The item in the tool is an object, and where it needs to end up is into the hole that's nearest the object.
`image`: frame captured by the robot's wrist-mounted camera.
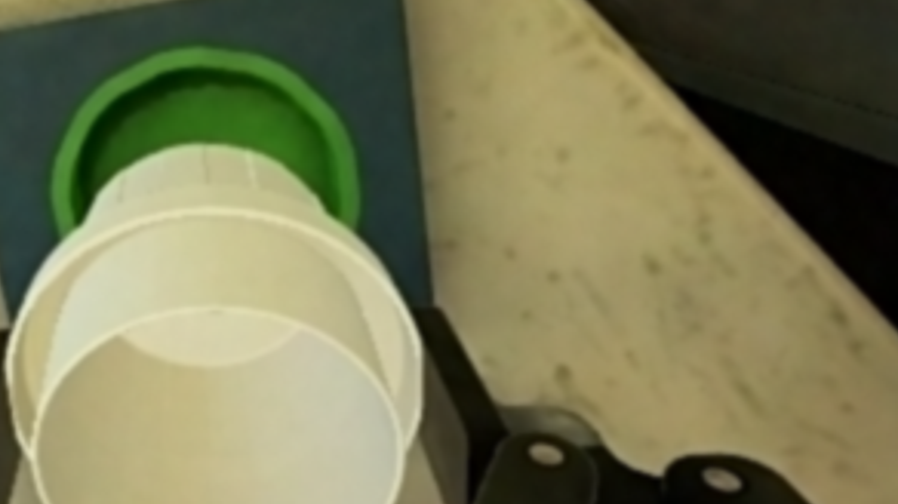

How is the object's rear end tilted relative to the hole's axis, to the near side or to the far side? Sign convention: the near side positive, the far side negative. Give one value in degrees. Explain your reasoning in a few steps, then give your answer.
If it were straight, the object would be seen about 23° from end-on
It's seen about 29° from end-on
Its rear end leans 29 - 23 = 6° to the far side, so its leading end points to the near side
Answer: -6
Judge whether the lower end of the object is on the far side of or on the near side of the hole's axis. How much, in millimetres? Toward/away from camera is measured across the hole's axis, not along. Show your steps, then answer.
Leading end at (204,260), hole at (203,200)
Gap along the axis ≈ 4.9 mm
Pushed straight in, it lands at (204,252)
Its miss has a component of 51.8 px to the far side
Scale that way ≈ 4.09 px/mm
Offset = 51.8 / 4.09 = 12.7 mm
Answer: 12.7 mm to the far side
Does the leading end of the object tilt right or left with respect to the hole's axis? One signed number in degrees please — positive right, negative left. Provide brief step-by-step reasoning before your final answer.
Leading end at (204,260)
50 mm back along its center line: (211,404)
If it were straight, that would be at (208,376)
The difference has a component of 2.1 px right
At about 5.89 px/mm, that's 2.1 / 5.89 = 0.4 mm
Its rear end leans asin(0.4 / 50) = 0° that way
Answer: 0
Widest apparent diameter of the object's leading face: 257 px
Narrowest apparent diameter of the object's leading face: 223 px
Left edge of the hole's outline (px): (69,204)
